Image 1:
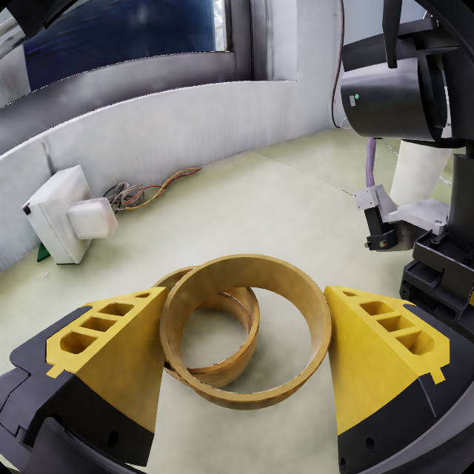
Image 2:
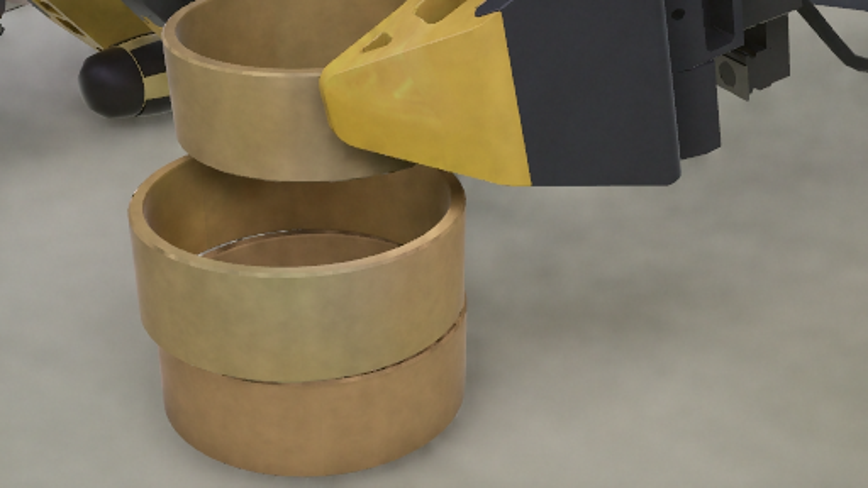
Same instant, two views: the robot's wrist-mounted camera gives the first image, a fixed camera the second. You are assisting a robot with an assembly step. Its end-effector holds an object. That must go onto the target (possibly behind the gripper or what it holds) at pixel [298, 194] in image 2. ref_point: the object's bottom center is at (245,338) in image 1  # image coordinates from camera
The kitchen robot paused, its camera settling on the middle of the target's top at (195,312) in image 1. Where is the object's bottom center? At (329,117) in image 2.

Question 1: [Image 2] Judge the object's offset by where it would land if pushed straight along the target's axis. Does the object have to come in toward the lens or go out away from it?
in
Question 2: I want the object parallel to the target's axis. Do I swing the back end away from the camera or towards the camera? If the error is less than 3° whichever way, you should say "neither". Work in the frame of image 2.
neither
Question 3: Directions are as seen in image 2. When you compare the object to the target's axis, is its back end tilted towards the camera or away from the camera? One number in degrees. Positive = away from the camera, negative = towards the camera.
-1.1
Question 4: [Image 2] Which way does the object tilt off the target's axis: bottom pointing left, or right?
Right
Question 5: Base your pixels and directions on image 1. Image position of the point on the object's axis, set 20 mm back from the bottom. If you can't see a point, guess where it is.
(245,318)
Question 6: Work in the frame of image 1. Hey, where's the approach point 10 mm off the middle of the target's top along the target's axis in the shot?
(191,302)
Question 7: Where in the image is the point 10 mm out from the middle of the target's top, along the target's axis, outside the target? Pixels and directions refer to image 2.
(296,149)
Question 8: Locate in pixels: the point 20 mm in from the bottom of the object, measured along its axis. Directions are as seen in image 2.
(322,32)
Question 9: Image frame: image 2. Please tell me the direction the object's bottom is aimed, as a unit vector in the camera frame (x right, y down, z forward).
[0.03, 0.88, 0.48]
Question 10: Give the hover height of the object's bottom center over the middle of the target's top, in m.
0.0045 m
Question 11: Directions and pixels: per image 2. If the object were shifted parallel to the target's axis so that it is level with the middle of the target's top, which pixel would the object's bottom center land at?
(330,136)
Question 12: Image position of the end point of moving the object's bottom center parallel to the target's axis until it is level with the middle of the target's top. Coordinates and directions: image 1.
(246,342)
